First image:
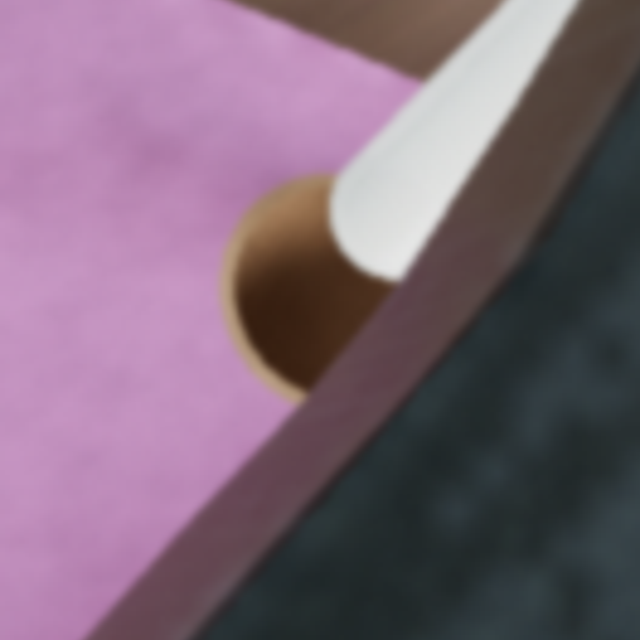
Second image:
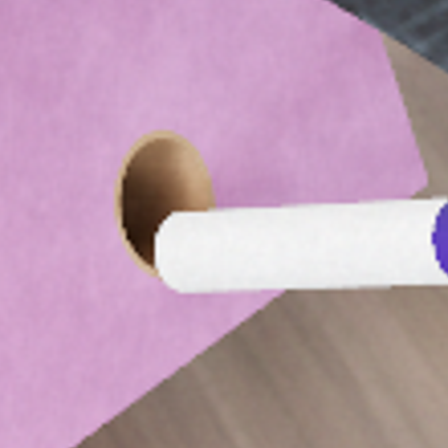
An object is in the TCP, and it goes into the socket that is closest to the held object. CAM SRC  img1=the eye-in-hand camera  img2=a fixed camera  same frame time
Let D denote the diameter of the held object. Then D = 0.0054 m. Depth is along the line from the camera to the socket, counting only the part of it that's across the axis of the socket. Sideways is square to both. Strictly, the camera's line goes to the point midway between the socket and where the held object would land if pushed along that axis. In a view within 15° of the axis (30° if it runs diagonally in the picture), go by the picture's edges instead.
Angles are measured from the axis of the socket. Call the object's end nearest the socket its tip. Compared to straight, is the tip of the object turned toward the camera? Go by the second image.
No
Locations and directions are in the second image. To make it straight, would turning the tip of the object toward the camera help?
Yes
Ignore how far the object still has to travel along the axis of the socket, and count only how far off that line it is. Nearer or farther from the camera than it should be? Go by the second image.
farther
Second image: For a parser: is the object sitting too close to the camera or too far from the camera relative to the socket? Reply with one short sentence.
It is too far from the camera.
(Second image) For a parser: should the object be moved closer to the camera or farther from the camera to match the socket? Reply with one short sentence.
It should be moved closer to the camera.
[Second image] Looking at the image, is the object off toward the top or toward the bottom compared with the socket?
It's off toward the bottom of the image.
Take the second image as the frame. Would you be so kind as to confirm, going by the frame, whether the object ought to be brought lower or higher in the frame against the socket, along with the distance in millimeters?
Higher, 3.3 mm
